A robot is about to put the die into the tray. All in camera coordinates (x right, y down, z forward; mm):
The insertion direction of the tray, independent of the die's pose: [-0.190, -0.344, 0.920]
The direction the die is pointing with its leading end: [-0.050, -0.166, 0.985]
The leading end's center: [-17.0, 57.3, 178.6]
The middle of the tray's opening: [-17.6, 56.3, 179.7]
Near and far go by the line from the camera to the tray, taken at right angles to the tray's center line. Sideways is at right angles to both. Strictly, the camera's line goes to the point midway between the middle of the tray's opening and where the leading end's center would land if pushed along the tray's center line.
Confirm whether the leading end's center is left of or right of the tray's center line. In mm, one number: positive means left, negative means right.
-0.2

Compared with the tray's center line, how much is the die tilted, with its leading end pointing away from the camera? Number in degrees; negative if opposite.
12

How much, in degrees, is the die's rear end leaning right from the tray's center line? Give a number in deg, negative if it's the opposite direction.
-7
